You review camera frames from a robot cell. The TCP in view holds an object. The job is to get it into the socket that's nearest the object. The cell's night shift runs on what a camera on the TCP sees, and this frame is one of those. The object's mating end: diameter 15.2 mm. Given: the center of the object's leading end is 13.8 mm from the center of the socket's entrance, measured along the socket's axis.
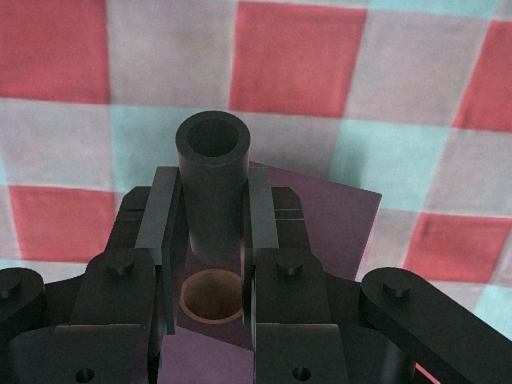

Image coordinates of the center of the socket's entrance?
(214, 295)
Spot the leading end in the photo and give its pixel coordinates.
(216, 244)
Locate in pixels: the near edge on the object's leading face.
(216, 266)
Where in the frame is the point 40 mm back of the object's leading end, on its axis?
(213, 150)
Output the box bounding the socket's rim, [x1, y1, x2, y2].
[183, 272, 245, 319]
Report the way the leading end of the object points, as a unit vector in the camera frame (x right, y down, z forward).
[-0.04, 0.59, 0.81]
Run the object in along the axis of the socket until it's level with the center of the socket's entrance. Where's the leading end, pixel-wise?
(216, 279)
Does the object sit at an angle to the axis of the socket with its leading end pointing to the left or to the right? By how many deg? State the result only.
Right, 1.0 deg
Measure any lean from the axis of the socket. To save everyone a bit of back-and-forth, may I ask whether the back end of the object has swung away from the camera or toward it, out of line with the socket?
Toward
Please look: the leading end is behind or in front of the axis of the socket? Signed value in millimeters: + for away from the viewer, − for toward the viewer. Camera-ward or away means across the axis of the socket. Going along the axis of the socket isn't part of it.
6.1
